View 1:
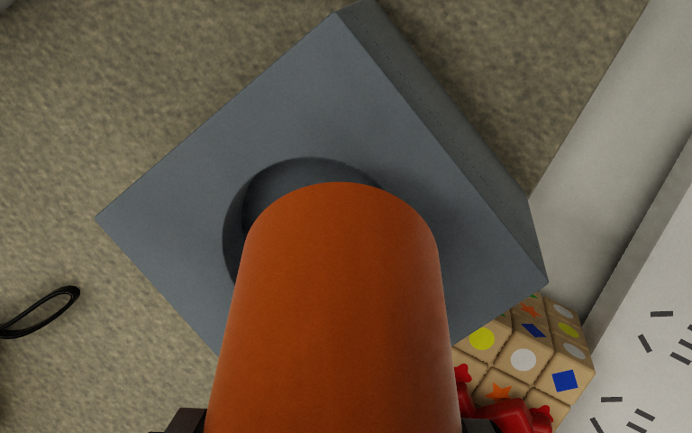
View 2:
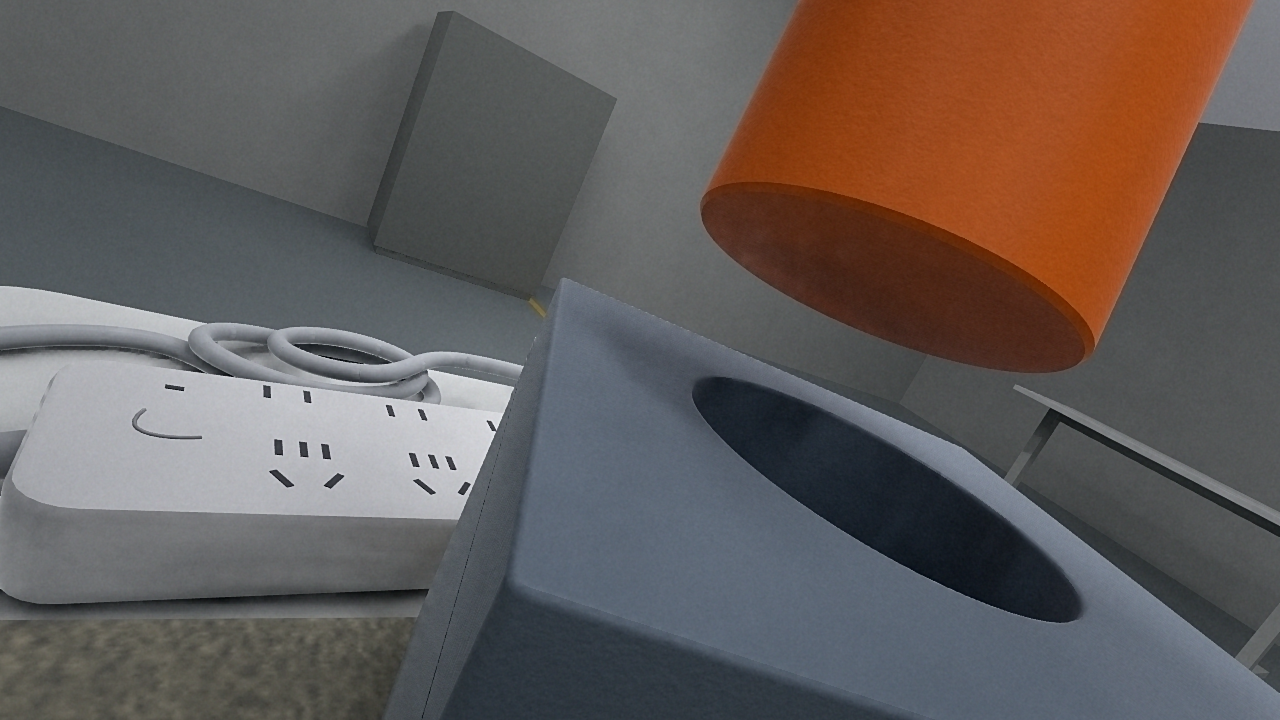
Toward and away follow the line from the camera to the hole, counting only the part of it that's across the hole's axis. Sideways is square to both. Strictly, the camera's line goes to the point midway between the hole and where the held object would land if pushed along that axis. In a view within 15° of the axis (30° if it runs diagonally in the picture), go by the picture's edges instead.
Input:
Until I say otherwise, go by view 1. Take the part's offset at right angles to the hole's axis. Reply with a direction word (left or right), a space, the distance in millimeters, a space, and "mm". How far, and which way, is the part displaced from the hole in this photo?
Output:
right 8 mm
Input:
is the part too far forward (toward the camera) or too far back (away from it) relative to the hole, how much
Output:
too far forward, 9 mm
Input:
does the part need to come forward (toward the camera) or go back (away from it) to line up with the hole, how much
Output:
back, 9 mm
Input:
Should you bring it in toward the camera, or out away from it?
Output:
Out away from it
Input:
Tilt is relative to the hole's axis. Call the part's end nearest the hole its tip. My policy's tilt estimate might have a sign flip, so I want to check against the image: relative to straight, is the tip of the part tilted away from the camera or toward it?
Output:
The tip is tilted toward the camera.
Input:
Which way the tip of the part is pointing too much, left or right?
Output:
It points too much to the left.
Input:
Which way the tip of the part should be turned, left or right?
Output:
It should be turned to the right.
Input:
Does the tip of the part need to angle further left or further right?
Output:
Further right
